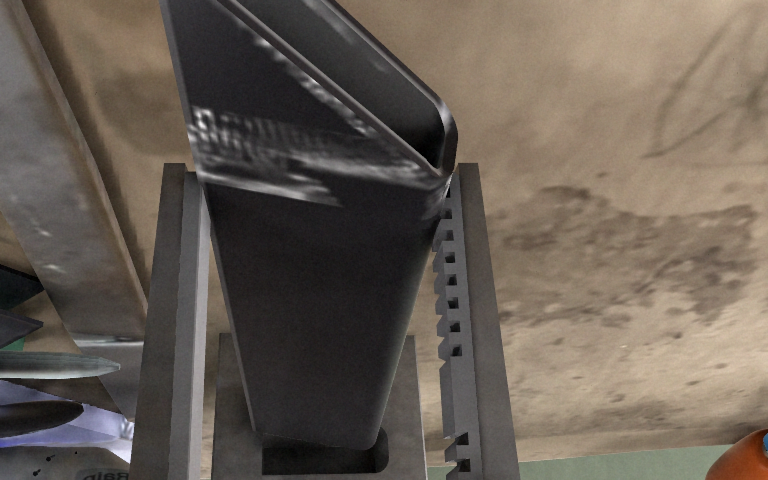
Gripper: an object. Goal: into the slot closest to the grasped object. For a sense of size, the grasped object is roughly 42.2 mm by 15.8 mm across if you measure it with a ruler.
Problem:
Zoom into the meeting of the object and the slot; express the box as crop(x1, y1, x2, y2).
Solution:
crop(180, 90, 570, 480)
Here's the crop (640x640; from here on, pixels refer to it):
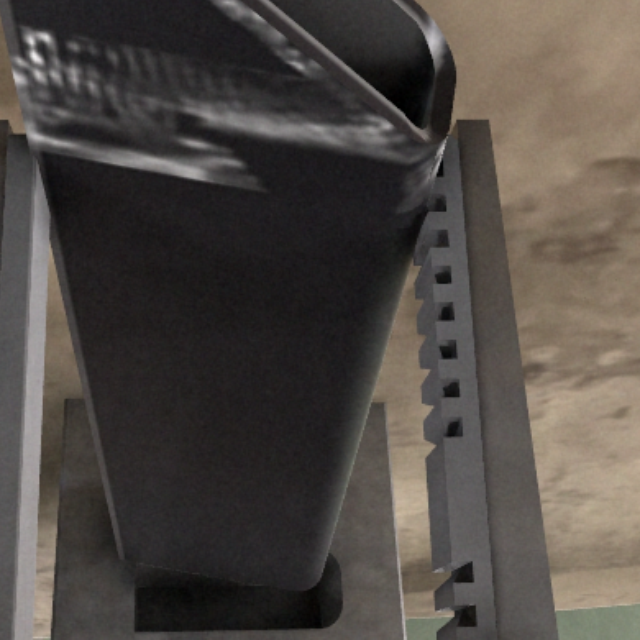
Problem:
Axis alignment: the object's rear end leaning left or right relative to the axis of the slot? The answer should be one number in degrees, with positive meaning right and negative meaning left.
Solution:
-4
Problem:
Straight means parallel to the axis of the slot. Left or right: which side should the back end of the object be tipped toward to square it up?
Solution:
Right
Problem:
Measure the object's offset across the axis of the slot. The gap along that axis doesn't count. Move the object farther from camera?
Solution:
No
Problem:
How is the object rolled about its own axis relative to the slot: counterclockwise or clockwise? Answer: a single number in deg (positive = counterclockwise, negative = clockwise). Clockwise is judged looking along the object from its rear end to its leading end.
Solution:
-12
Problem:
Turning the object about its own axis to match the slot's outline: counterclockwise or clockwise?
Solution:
counterclockwise
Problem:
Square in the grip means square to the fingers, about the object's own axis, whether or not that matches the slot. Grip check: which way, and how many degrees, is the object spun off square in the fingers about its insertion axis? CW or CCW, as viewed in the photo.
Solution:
CW 12°
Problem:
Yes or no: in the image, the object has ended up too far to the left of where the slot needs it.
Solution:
Yes
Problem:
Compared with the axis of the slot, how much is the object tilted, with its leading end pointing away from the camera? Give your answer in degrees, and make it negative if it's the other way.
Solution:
2
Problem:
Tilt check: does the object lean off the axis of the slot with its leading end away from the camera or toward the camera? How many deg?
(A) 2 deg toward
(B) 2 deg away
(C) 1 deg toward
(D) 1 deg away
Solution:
B
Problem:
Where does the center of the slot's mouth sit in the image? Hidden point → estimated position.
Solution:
(240, 588)
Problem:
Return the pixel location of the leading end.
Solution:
(226, 540)
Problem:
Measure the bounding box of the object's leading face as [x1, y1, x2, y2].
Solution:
[121, 487, 326, 589]
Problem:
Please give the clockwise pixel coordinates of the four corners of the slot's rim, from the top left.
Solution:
(136, 549), (339, 548), (344, 628), (134, 632)
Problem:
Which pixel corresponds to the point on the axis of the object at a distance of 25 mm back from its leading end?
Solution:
(228, 501)
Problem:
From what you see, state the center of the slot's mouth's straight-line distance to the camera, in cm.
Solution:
26.6 cm
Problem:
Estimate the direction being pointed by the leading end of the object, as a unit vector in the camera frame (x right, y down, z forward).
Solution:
[-0.09, 0.51, 0.86]
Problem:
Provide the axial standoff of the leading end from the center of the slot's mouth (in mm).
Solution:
2.5 mm
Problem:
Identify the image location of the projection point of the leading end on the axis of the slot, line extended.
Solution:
(241, 585)
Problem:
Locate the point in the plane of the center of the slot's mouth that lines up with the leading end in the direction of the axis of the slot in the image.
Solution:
(225, 544)
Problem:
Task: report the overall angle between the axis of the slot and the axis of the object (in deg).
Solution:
4 deg
